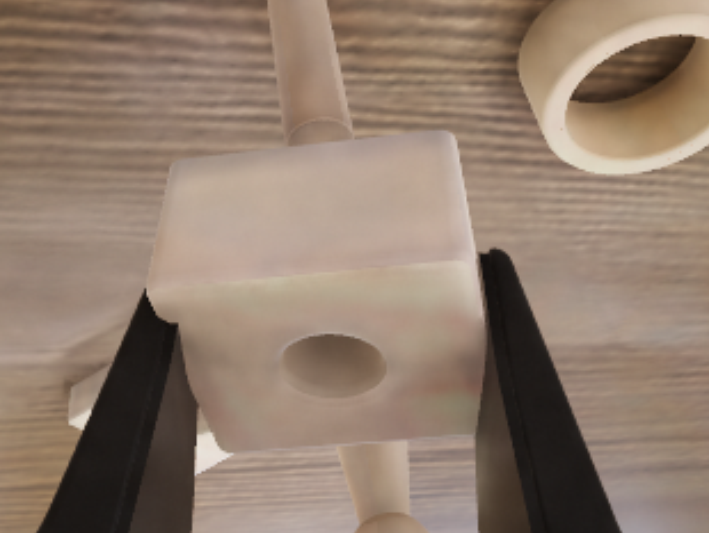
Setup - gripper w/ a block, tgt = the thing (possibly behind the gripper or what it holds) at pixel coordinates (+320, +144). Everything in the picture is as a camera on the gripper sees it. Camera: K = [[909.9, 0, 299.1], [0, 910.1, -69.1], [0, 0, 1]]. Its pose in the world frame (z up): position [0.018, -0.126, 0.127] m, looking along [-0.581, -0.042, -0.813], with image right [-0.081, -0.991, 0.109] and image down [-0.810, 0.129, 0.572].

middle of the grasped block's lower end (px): x=333, y=234
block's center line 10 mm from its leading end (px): x=333, y=315
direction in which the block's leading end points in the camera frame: [0.04, -0.54, 0.84]
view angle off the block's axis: 51°
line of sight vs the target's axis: 49°
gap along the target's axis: 14.7 mm
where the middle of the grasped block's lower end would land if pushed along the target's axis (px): x=317, y=133
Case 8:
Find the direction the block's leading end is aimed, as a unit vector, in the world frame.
[-0.06, -0.14, -0.99]
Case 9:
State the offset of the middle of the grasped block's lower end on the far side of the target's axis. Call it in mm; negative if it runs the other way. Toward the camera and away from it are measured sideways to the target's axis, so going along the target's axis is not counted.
-2.1
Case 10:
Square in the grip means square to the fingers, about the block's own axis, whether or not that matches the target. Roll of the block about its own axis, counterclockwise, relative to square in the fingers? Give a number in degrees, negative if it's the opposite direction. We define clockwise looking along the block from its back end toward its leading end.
10
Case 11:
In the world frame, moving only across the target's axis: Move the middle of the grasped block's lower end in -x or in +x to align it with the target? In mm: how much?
2.0 mm -x
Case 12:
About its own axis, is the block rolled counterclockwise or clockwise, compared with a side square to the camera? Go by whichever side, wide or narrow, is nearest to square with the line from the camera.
counterclockwise
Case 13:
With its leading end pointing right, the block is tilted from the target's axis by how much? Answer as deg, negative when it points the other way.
8
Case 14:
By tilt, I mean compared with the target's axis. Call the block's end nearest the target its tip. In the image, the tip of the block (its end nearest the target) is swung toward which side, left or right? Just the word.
right
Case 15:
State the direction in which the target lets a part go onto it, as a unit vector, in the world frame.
[0.00, 0.00, -1.00]
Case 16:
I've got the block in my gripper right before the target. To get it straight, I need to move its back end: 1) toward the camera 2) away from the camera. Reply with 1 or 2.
2
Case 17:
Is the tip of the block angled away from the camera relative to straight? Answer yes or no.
yes
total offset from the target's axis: 2.1 mm
